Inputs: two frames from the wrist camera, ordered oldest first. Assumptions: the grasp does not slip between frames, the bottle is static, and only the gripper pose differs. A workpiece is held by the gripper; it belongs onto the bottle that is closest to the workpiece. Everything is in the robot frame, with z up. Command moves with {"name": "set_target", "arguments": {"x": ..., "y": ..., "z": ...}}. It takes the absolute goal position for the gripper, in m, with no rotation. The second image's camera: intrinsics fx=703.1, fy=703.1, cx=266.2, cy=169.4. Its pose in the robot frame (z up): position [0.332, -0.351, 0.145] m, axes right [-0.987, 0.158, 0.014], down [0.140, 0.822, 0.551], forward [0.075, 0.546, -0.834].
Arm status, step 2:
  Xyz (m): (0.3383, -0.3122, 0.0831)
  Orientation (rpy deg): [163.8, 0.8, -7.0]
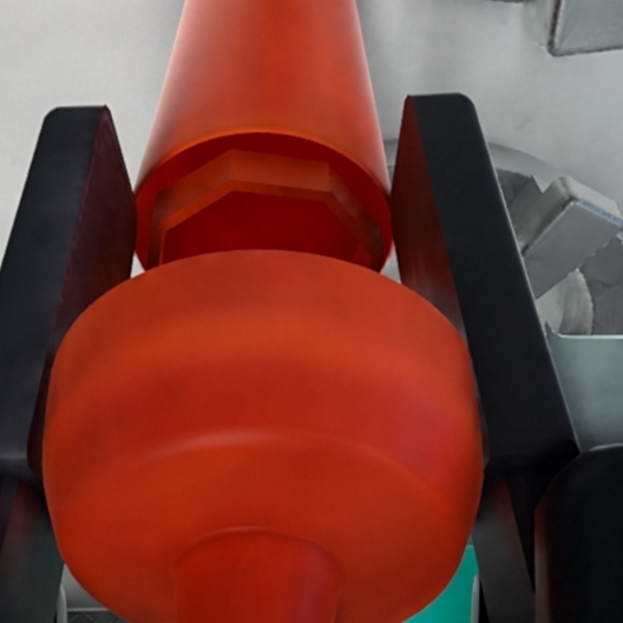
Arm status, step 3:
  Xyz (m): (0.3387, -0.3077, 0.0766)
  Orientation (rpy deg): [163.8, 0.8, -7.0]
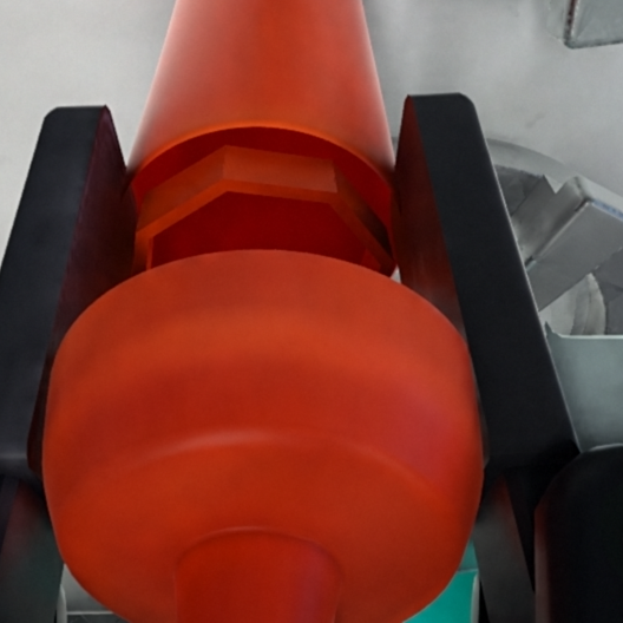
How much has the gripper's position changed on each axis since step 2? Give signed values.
(0.0004, 0.0045, -0.0065)
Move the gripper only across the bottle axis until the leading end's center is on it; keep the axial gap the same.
{"name": "set_target", "arguments": {"x": 0.3396, "y": -0.3042, "z": 0.0766}}
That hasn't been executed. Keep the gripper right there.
{"name": "set_target", "arguments": {"x": 0.3387, "y": -0.3077, "z": 0.0766}}
